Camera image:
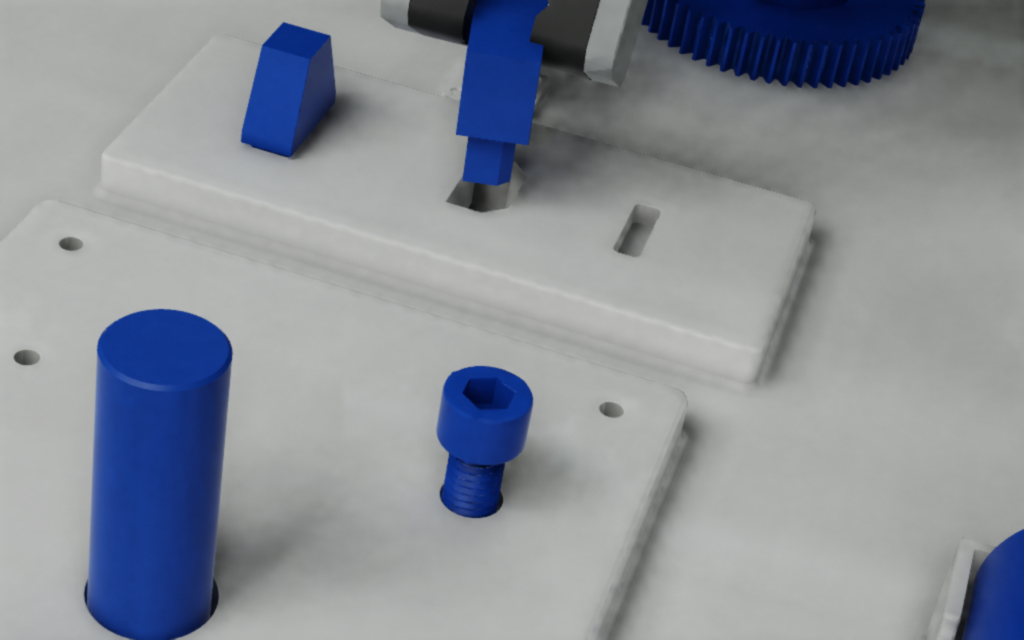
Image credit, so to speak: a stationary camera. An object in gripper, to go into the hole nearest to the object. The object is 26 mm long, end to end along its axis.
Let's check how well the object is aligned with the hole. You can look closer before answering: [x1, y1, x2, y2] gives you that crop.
[300, 0, 630, 330]
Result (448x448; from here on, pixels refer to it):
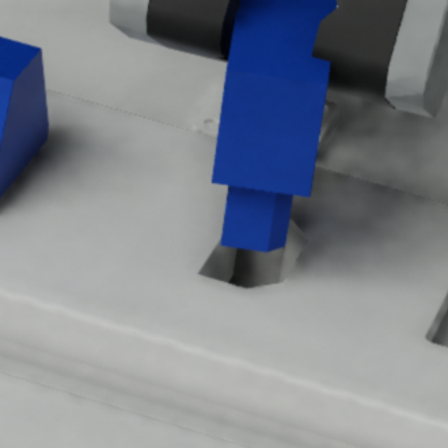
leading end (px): (257, 214)
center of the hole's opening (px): (256, 247)
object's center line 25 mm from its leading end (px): (282, 42)
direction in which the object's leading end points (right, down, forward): [-0.13, 0.79, 0.60]
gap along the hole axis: 5.8 mm
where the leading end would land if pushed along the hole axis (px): (251, 252)
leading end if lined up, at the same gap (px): (262, 209)
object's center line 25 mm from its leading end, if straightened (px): (285, 41)

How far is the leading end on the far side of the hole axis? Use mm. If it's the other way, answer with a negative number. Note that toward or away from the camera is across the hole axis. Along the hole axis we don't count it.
-1.5

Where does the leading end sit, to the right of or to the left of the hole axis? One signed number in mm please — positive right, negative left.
-0.5
